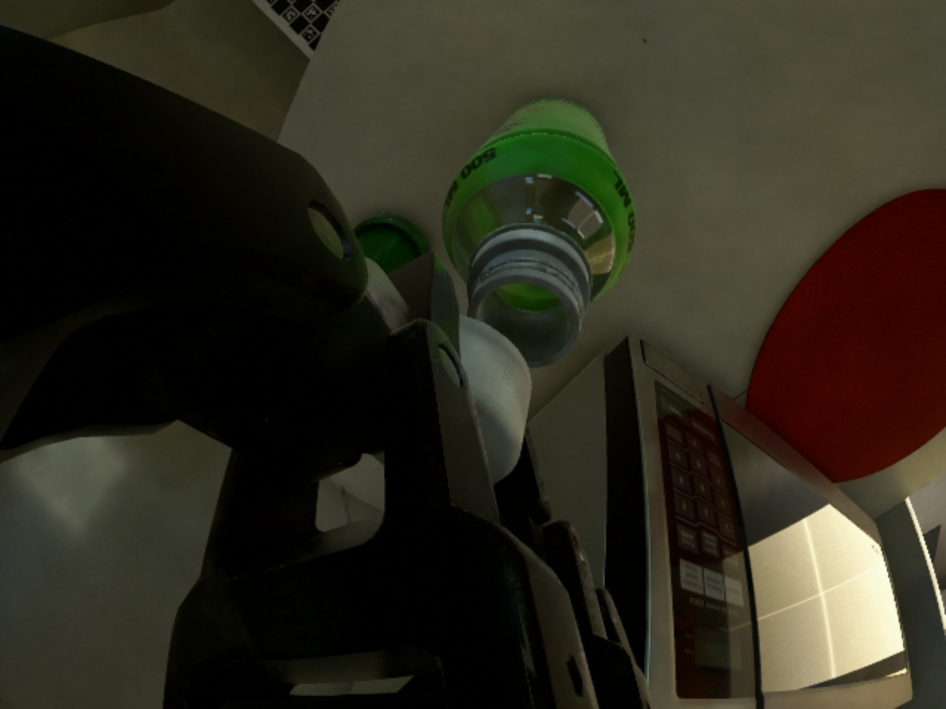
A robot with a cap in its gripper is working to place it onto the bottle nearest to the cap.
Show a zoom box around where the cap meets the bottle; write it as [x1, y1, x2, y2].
[310, 140, 650, 480]
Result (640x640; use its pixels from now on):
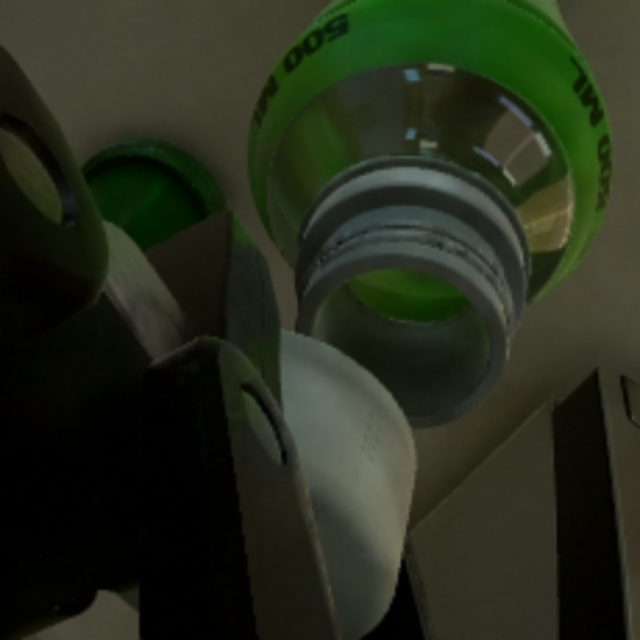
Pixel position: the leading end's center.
[271, 442]
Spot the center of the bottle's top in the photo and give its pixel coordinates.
[400, 348]
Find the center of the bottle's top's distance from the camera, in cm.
9.4 cm
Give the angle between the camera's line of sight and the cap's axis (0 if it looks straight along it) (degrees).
45
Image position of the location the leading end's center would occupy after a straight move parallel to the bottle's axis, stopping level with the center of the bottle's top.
[306, 343]
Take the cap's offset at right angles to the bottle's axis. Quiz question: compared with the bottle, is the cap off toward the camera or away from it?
Away from it
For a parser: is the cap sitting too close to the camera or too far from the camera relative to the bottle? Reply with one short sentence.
It is too far from the camera.
